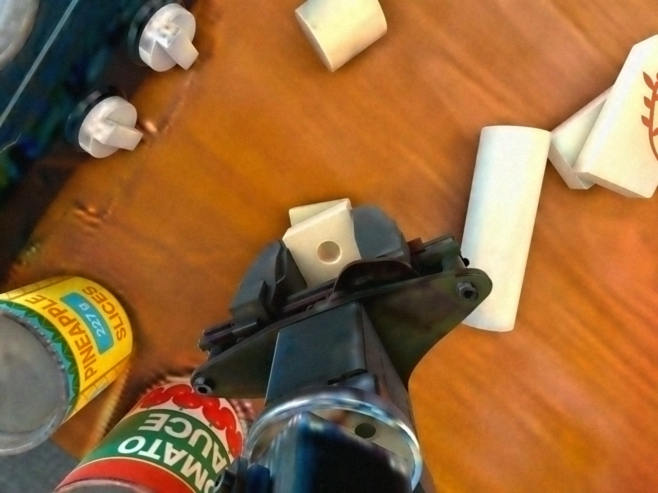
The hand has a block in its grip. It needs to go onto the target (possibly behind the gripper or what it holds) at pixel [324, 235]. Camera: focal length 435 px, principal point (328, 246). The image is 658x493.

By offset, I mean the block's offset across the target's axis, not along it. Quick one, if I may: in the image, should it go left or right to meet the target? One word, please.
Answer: left
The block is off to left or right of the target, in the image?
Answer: Right
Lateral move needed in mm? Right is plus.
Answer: -4 mm
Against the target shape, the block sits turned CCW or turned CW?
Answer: CCW
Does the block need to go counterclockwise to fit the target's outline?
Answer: No
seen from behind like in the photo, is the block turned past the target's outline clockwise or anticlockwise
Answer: anticlockwise
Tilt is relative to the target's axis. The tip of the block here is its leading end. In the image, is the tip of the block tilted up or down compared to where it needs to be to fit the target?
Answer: up
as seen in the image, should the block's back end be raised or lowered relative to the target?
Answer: it should be raised.
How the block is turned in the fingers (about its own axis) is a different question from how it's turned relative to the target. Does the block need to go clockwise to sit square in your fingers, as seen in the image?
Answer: Yes
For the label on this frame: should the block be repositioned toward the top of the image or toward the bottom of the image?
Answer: Top
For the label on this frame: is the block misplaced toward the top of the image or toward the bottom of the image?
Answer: Bottom
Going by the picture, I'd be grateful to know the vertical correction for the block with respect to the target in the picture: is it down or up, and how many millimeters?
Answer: Up, 2 mm
